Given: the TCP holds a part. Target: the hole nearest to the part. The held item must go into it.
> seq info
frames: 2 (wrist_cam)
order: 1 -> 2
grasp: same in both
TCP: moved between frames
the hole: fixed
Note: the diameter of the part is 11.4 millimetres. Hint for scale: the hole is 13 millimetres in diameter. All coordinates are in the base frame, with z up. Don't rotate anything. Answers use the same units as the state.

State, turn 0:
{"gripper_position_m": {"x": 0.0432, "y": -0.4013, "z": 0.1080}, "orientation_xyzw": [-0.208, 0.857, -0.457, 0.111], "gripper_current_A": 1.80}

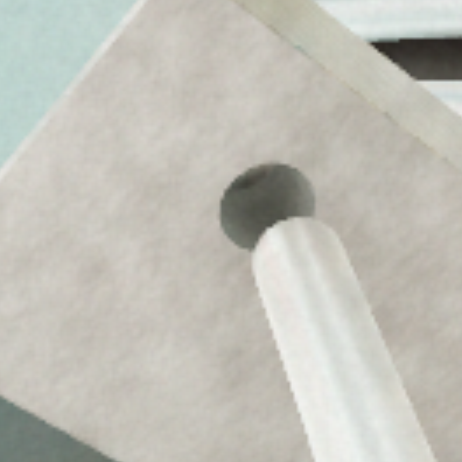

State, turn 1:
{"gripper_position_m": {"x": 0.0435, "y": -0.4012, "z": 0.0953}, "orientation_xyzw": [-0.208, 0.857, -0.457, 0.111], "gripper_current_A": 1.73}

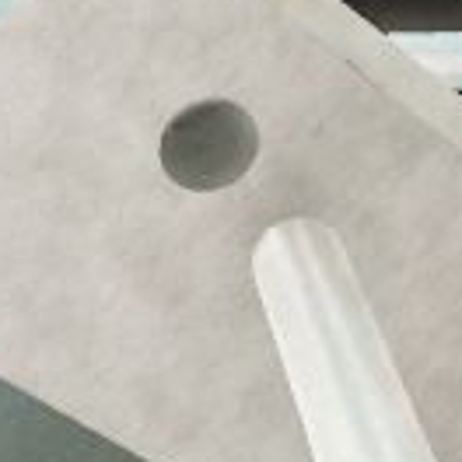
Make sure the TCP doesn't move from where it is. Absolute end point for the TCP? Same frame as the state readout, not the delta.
{"x": 0.0435, "y": -0.4012, "z": 0.0953}
